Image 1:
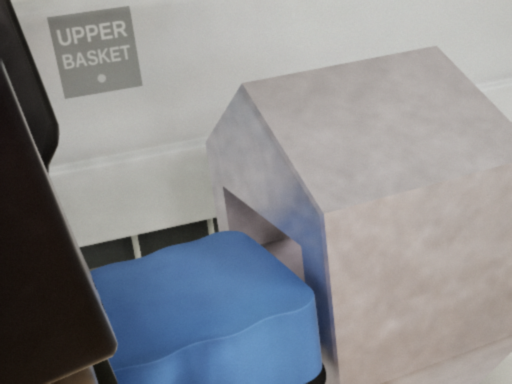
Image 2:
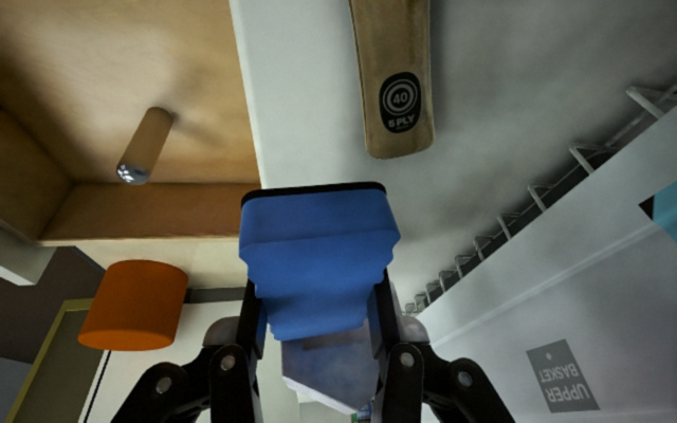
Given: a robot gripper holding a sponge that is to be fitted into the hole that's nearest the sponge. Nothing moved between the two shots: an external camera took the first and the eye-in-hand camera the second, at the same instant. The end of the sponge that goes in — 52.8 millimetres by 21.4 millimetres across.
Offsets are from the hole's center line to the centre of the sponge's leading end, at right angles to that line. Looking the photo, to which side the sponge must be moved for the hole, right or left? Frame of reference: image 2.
Right

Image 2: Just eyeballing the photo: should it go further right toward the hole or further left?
It should go further right.
